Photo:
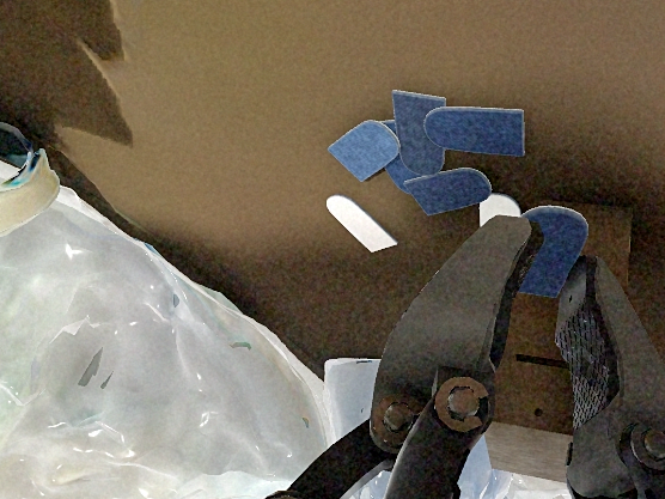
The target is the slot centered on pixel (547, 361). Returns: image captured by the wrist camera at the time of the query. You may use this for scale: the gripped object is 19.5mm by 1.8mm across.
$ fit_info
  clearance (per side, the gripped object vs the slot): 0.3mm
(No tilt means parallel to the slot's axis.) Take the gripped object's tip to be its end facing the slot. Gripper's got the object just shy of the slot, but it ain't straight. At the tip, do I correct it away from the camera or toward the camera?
Toward

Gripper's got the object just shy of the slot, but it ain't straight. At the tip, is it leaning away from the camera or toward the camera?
Away

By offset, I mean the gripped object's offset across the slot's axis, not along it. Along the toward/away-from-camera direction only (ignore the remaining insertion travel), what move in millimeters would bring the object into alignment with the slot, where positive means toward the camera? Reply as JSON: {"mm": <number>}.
{"mm": 8.4}

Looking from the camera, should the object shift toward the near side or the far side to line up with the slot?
Near side

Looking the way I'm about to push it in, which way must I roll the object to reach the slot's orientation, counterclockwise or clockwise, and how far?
Clockwise, 9.0°.

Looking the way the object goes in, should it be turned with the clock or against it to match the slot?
With it

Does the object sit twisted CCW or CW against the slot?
It sits twisted 9.0° CCW.

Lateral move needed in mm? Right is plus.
6.6 mm

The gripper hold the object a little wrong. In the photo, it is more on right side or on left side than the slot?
Left side

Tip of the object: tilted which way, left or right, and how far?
15.1° to the left

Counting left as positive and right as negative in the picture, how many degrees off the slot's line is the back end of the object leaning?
-15.1°
